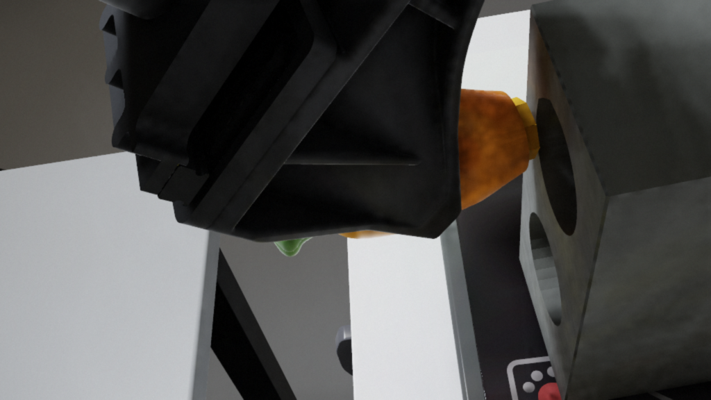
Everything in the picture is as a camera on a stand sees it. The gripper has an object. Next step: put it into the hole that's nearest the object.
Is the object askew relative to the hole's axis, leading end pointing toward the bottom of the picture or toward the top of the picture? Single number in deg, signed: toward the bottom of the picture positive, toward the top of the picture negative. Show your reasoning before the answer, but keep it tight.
Leading end at (526, 127)
20 mm back along its center line: (461, 145)
If it were straight, that would be at (459, 141)
The difference has a component of 5.2 px toward the bottom of the picture
At about 3.42 px/mm, that's 5.2 / 3.42 = 1.5 mm
Its tail end leans asin(1.5 / 20) = 4° that way, so its leading end points toward the top of the picture
So: -4

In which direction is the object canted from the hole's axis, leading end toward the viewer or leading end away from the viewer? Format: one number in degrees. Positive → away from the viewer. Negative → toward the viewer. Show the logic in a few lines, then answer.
If it were straight, the object would be seen about 79° from end-on
It's seen about 71° from end-on
Its tail end leans 79 - 71 = 8° toward the viewer, so its leading end points away from the viewer
So: 8

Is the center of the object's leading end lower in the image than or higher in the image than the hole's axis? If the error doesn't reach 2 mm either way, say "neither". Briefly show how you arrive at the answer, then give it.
Leading end at (526, 127), hole at (554, 165)
Gap along the axis ≈ 2.7 mm
Pushed straight in, it lands at (535, 125)
Its miss has a component of 42.8 px toward the top of the picture
Scale that way ≈ 3.53 px/mm
Offset = 42.8 / 3.53 = 12.1 mm
So: Higher

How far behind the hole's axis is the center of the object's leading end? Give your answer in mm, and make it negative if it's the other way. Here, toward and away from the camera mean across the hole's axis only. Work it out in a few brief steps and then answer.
Leading end at (526, 127), hole at (554, 165)
Gap along the axis ≈ 2.7 mm
Pushed straight in, it lands at (535, 125)
Its miss has a component of 11.4 px away from the viewer
Scale that way ≈ 0.74 px/mm
Offset = 11.4 / 0.74 = 15.4 mm
So: 15.4

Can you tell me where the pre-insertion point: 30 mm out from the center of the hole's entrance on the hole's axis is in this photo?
(446, 187)

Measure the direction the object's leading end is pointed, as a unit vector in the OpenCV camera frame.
[0.96, -0.27, 0.09]

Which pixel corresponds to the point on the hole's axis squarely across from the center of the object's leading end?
(545, 167)

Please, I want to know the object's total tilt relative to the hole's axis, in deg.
9
